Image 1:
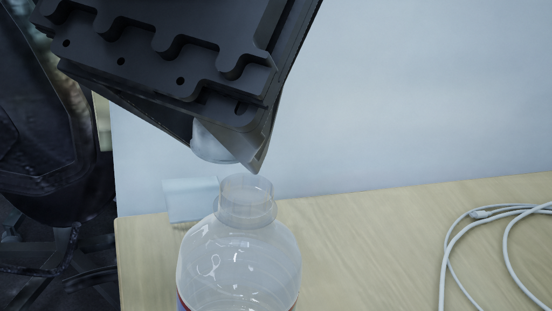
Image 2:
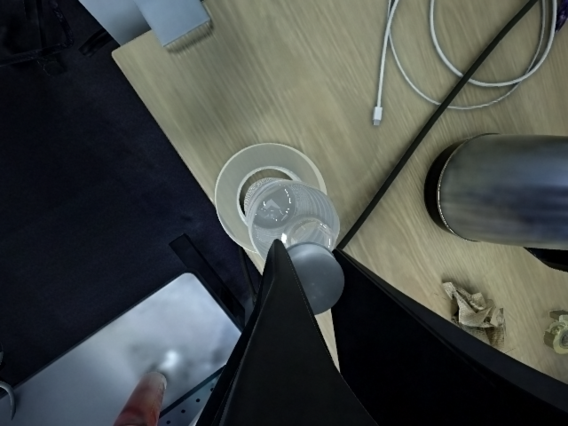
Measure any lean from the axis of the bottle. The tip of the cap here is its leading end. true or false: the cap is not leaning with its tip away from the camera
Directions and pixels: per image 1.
false
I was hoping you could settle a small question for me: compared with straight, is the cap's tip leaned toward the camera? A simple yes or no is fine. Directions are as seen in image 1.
No
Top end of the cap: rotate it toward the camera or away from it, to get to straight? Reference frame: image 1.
Away
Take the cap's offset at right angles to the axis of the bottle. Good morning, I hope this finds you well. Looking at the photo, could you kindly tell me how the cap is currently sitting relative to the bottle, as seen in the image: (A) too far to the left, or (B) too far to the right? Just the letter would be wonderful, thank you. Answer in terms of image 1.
A
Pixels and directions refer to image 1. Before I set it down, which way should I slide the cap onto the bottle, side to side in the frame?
Right
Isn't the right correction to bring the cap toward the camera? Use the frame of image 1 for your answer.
No
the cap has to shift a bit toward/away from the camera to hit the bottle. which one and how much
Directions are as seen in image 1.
away, 1.8 mm
